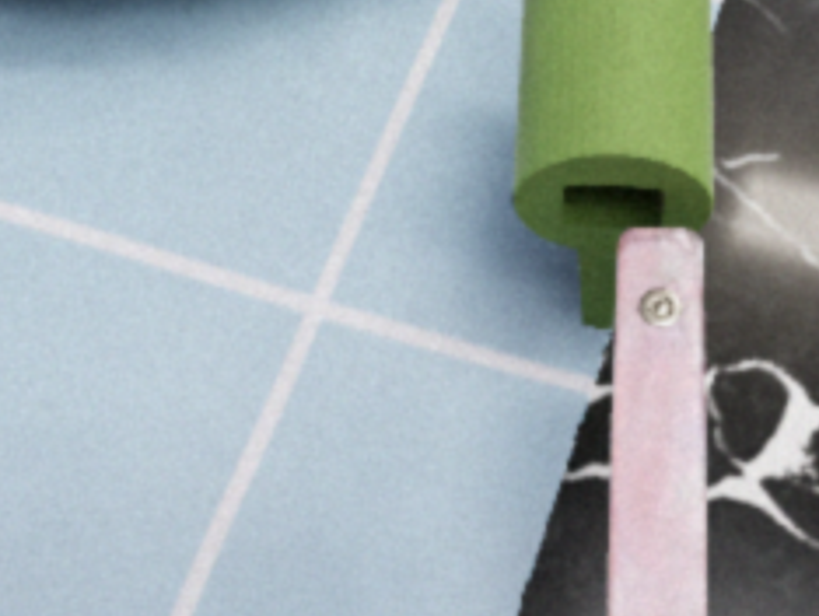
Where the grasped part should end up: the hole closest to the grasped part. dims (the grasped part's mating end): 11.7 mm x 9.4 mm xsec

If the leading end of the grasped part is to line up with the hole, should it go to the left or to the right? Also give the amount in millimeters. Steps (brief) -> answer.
Leading end at (659, 239), hole at (613, 207)
Gap along the axis ≈ 7.0 mm
Pushed straight in, it lands at (659, 194)
Its miss has a component of 46.0 px to the right
Scale that way ≈ 7.25 px/mm
Offset = 46.0 / 7.25 = 6.3 mm
=> 6.3 mm left

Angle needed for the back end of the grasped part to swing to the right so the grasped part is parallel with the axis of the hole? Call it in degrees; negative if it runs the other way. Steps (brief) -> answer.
Leading end at (659, 239)
30 mm back along its center line: (658, 448)
If it were straight, that would be at (658, 448)
The difference has a component of 0.4 px to the left
At about 7.91 px/mm, that's 0.4 / 7.91 = 0.1 mm
Its back end leans asin(0.1 / 30) = 0° that way
=> 0

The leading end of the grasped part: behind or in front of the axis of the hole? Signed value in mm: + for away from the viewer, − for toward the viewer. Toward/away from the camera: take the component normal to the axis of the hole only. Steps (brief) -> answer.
Leading end at (659, 239), hole at (613, 207)
Gap along the axis ≈ 7.0 mm
Pushed straight in, it lands at (659, 194)
Its miss has a component of 13.1 px toward the viewer
Scale that way ≈ 3.65 px/mm
Offset = 13.1 / 3.65 = 3.6 mm
=> -3.6

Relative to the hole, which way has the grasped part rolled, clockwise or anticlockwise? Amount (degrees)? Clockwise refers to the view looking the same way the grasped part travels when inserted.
3° anticlockwise

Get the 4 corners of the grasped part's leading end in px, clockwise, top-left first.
(620, 222), (701, 224), (696, 255), (619, 254)

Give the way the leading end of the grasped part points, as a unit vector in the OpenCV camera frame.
[0.00, -0.91, 0.41]
